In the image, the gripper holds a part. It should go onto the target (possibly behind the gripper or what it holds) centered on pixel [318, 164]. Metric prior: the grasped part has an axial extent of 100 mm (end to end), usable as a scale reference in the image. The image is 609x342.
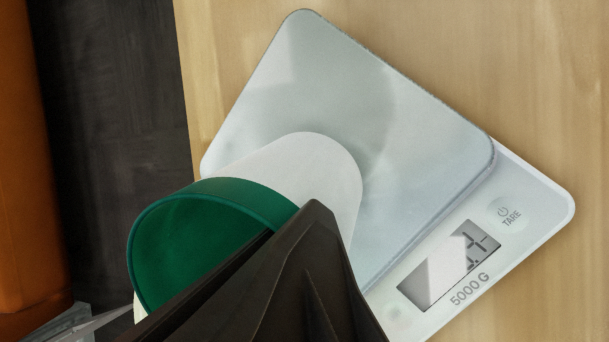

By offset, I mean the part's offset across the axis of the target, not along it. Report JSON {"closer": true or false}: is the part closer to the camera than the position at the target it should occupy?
{"closer": false}
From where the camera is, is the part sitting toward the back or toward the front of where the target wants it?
back
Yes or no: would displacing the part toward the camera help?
Yes
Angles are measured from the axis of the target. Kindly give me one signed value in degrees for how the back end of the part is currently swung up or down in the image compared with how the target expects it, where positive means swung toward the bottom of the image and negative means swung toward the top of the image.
+14°
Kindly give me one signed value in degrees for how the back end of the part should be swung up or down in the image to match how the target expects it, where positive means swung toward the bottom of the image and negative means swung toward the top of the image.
-14°
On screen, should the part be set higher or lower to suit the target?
higher
